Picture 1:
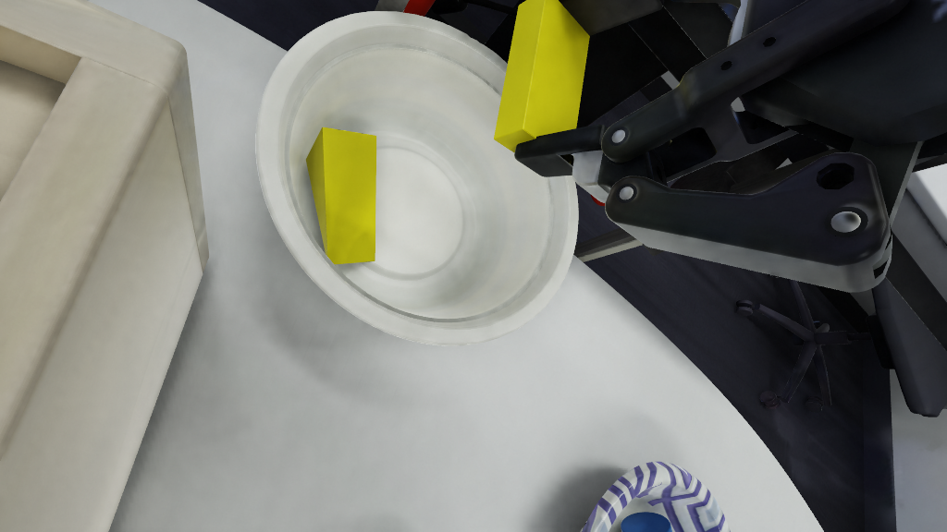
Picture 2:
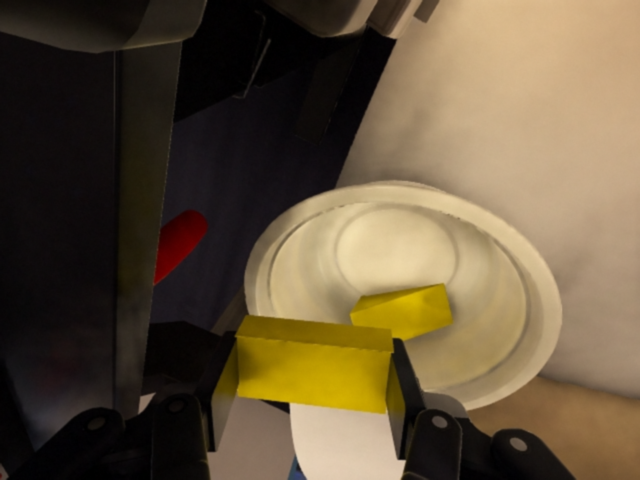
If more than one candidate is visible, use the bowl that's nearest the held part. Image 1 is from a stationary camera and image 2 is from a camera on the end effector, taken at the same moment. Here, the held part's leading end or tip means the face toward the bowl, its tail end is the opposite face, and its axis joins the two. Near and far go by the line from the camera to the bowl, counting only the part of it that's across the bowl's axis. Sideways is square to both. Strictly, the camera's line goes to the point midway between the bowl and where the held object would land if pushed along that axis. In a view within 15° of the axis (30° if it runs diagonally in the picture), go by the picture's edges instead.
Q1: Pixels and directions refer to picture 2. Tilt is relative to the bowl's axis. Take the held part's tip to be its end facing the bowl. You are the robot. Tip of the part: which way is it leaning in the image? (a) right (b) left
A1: b

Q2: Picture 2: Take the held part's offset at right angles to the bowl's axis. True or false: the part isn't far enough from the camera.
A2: True

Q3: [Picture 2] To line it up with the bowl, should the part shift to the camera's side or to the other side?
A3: the other side

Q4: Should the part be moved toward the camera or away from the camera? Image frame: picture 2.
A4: away from the camera

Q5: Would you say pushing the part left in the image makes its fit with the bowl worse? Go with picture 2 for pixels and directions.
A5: Yes

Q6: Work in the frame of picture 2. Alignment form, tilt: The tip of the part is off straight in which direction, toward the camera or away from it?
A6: The tip is off straight by 13.8° away from the camera.
